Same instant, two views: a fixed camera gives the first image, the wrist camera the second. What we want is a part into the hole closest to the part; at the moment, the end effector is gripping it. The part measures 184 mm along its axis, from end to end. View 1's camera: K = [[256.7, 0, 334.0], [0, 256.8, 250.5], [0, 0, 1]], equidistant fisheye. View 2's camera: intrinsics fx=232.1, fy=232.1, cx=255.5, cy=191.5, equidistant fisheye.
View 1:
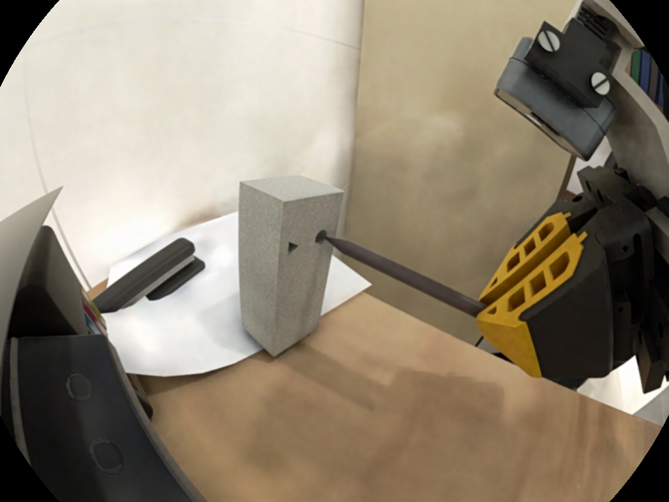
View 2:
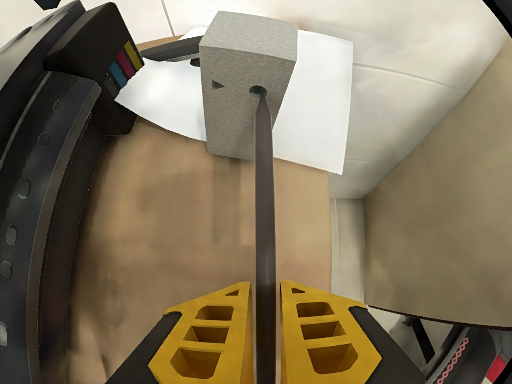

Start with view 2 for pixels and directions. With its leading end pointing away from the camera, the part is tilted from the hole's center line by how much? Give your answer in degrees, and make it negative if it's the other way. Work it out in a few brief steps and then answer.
Leading end at [262, 93]
50 mm back along its center line: [264, 182]
If it were straight, that would be at [248, 178]
The difference has a component of 2.1 px further from the camera
At about 0.91 px/mm, that's 2.1 / 0.91 = 2.3 mm
Its tail end leans asin(2.3 / 50) = 3° that way, so its leading end points nearer to the camera
=> -3

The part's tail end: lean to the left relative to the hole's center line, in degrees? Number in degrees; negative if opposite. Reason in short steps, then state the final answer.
Leading end at [262, 93]
50 mm back along its center line: [264, 182]
If it were straight, that would be at [248, 178]
The difference has a component of 16.7 px to the right
At about 2.33 px/mm, that's 16.7 / 2.33 = 7.2 mm
Its tail end leans asin(7.2 / 50) = 8° that way, so its leading end points to the left
=> -8
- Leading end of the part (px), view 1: [324, 237]
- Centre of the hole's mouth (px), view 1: [321, 237]
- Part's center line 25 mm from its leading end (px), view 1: [362, 255]
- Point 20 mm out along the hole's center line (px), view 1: [349, 252]
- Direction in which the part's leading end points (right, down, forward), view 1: [-0.84, -0.41, 0.37]
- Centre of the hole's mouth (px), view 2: [258, 92]
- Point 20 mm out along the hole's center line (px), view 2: [252, 120]
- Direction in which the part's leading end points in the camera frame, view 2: [-0.01, -0.96, 0.29]
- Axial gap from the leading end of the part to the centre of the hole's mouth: 0.2 mm
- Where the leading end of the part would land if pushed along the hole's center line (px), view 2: [262, 93]
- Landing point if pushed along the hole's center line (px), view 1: [323, 236]
